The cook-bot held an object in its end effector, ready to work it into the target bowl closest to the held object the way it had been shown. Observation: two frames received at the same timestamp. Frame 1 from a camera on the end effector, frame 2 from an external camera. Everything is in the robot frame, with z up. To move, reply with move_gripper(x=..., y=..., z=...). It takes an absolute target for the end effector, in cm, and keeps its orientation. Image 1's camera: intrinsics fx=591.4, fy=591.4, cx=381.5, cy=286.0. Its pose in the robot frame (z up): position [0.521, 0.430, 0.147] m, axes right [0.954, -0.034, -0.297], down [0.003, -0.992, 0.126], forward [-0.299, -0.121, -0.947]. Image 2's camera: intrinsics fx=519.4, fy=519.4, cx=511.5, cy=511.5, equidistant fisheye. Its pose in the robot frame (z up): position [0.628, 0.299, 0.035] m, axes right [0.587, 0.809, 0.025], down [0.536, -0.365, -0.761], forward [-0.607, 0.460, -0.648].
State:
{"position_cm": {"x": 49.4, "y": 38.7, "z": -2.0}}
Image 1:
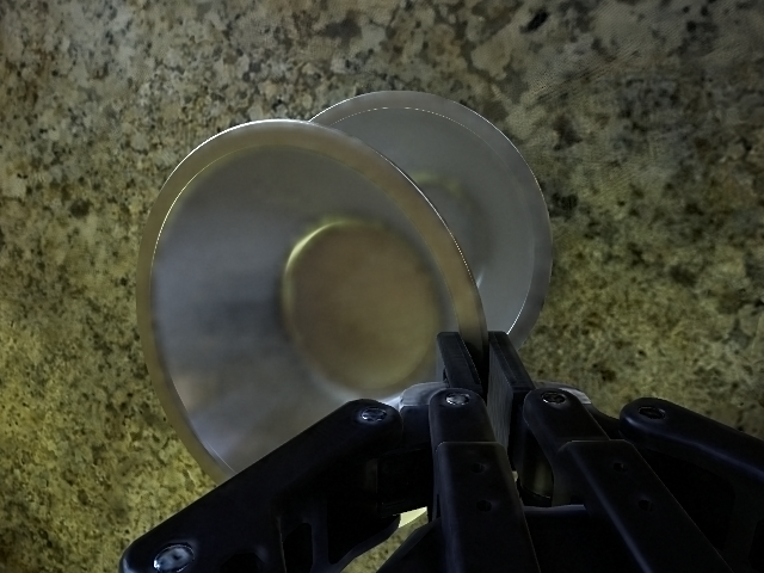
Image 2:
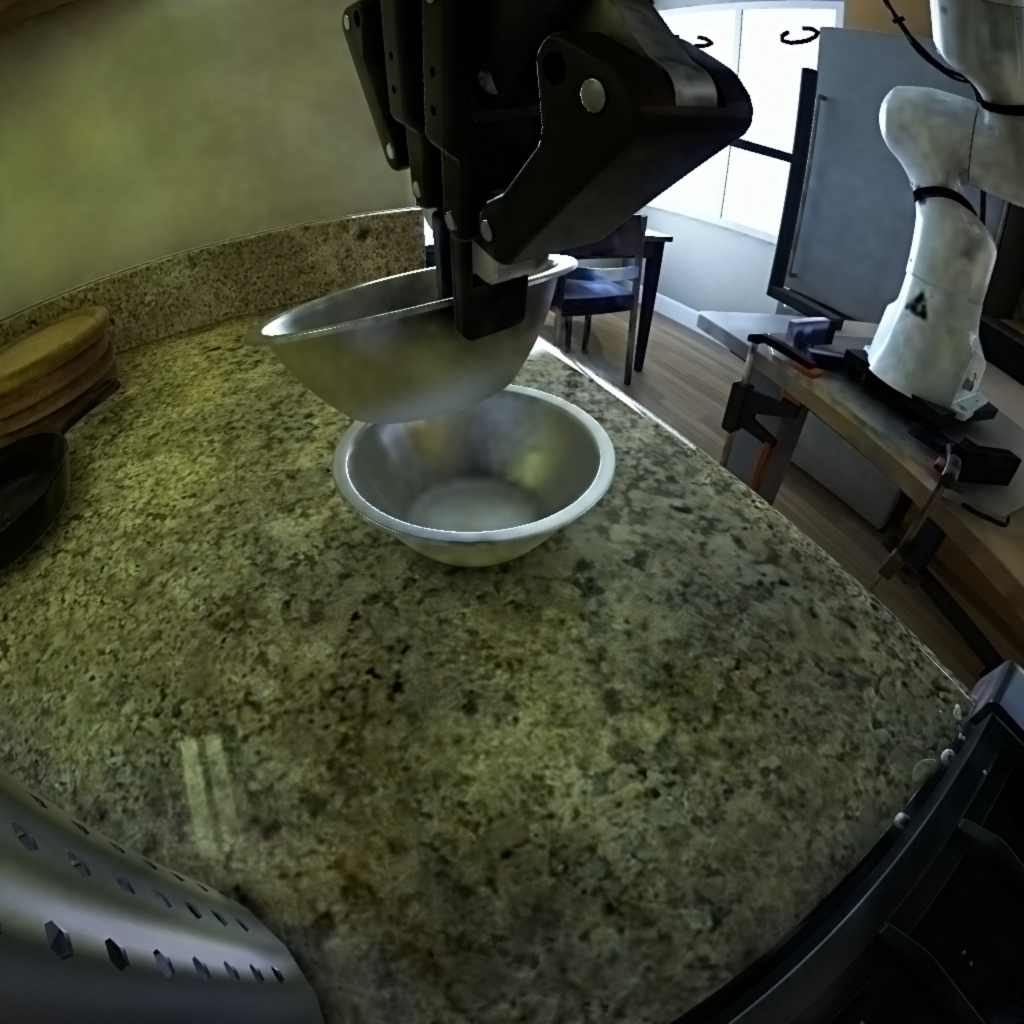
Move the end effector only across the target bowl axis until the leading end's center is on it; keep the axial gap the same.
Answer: move_gripper(x=49.7, y=40.7, z=-2.0)

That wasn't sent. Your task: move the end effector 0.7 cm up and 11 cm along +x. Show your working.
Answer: Now at {"x": 49.4, "y": 38.7, "z": -2.0}
Move by {"x": 11.0, "y": 0.0, "z": 0.7}
x: 49.4 + 11.0 = 60.4
y: 38.7 + 0.0 = 38.7
z: -2.0 + 0.7 = -1.3
So: move_gripper(x=60.4, y=38.7, z=-1.3)
